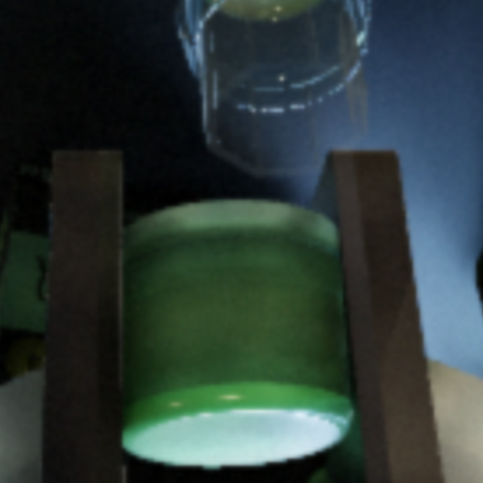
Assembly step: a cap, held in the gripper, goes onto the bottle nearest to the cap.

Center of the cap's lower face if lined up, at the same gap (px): x=300, y=242
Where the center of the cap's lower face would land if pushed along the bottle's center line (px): x=218, y=125
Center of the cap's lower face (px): x=226, y=248
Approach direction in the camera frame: [-0.06, -0.69, 0.72]
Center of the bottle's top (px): x=286, y=120
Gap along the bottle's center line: 18.6 mm
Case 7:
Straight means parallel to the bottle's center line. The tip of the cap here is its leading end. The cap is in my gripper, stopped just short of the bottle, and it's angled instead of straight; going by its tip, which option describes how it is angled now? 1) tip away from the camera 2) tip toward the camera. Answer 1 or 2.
2
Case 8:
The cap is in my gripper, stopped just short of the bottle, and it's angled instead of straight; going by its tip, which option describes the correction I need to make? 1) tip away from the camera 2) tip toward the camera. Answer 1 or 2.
1
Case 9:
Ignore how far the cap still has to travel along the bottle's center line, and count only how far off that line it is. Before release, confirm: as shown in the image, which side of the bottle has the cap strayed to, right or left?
Left
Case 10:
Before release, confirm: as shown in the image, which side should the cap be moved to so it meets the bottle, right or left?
Right
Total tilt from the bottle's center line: 16°
